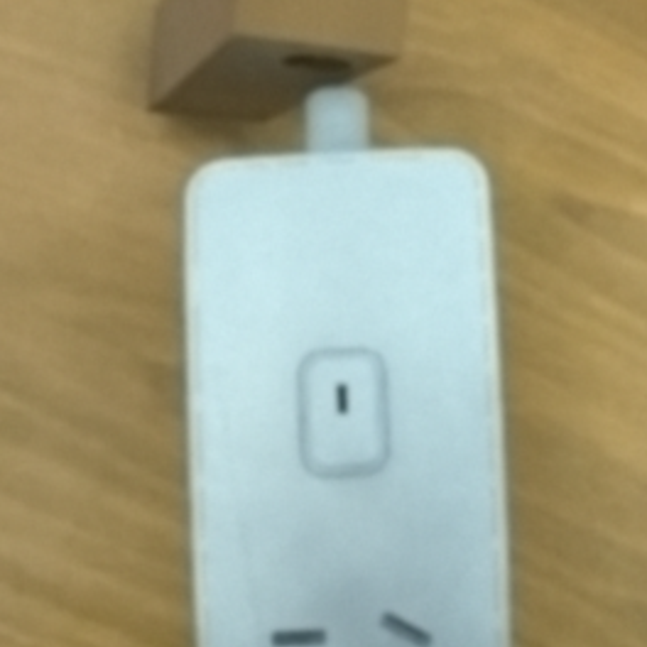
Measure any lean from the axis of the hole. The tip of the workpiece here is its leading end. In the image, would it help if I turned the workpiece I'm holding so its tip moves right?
Yes
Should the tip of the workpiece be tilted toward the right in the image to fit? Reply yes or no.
yes
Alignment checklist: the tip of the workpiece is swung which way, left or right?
left
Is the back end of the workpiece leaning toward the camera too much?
Yes
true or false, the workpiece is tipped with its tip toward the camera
false
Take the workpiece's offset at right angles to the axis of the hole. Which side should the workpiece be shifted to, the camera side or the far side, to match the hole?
The camera side, 9 mm.
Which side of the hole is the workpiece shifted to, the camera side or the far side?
The far side, 9 mm.
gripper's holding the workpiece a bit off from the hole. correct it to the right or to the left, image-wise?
to the left
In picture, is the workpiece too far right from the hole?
Yes
